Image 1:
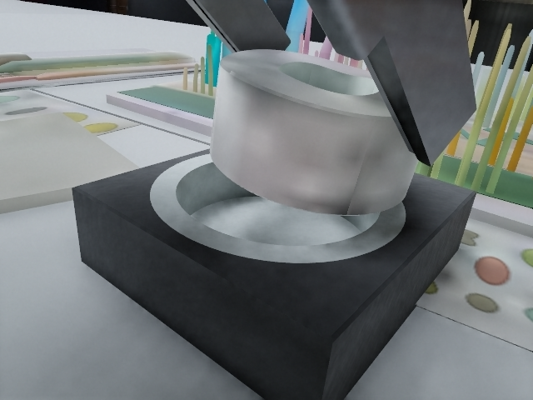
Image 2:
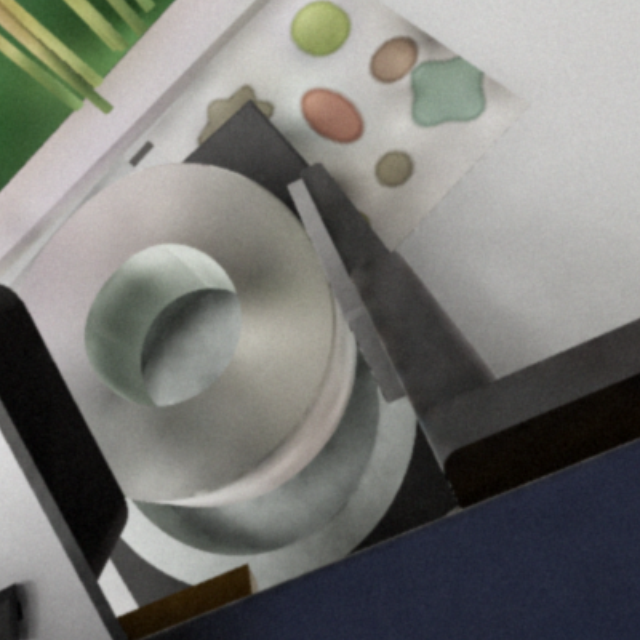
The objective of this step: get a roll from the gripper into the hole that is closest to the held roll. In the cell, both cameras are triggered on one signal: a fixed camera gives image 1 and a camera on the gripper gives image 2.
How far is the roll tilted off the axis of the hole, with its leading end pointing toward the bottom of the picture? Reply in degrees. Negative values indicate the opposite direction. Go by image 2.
5
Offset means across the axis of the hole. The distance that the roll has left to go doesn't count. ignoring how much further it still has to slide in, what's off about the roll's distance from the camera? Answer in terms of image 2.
it's too far
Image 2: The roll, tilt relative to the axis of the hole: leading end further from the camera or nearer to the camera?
further
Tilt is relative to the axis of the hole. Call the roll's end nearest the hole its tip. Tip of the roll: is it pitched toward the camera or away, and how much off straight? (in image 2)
Away, 3°
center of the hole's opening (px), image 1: [278, 191]
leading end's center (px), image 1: [308, 163]
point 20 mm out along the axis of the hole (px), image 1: [284, 133]
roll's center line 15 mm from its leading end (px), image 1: [318, 121]
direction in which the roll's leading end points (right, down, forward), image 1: [-0.17, 0.86, 0.48]
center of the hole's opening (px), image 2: [231, 404]
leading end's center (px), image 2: [207, 356]
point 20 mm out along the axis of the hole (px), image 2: [198, 397]
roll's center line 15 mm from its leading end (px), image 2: [185, 340]
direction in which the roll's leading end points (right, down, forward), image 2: [0.31, 0.25, 0.92]
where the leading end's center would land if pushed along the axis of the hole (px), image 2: [221, 360]
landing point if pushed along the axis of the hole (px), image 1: [305, 187]
